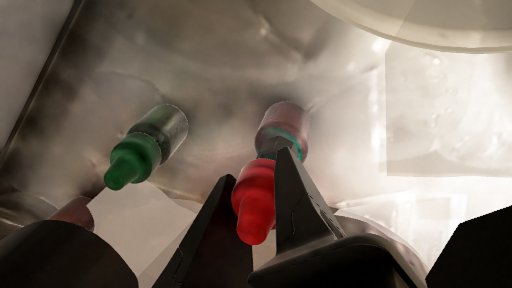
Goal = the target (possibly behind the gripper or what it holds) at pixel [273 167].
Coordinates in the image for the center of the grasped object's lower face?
(267, 183)

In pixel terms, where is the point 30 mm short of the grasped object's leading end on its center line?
(249, 228)

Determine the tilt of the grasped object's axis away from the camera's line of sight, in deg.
30°

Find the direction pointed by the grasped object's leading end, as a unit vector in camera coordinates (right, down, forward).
[0.21, -0.39, 0.90]

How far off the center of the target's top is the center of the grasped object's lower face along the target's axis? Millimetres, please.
17.3 mm

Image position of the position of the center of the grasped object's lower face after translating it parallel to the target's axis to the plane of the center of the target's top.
(275, 163)

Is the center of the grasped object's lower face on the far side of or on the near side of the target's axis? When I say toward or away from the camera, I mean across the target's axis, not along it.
Near side

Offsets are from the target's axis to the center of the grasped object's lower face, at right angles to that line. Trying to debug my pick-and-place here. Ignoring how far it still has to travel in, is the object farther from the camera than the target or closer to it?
Closer

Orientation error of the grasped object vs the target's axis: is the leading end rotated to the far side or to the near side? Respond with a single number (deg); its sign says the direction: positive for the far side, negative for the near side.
-1
